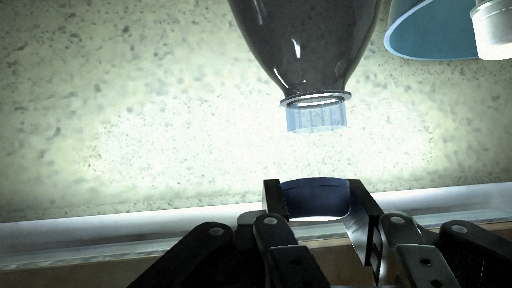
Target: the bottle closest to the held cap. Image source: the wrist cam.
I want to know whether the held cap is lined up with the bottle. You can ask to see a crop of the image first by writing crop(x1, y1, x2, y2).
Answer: crop(230, 80, 390, 240)
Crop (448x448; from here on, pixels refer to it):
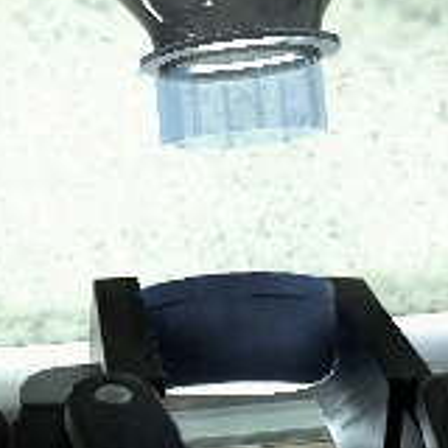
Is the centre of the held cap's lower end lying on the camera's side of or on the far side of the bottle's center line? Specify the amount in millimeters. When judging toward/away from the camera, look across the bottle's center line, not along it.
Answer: Can't tell exactly from this view: probably between 6.0 mm to the camera's side and 12.0 mm to the far side. A closer look or another angle would help.
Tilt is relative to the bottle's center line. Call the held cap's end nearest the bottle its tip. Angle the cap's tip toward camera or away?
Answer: toward
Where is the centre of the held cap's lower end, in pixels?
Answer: x=230, y=292
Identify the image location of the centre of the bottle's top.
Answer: x=245, y=140
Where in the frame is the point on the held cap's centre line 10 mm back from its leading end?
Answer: x=235, y=354
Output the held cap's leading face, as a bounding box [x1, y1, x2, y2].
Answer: [132, 271, 333, 309]
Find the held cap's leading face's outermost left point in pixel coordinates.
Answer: x=130, y=298
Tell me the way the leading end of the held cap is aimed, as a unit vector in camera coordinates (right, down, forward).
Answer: [-0.03, -0.96, 0.29]
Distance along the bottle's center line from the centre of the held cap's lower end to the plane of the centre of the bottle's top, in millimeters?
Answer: 23.9 mm
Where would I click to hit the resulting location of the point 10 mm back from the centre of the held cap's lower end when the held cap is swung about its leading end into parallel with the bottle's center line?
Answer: x=235, y=355
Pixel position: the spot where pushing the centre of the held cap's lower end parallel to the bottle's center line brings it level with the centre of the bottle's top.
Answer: x=218, y=144
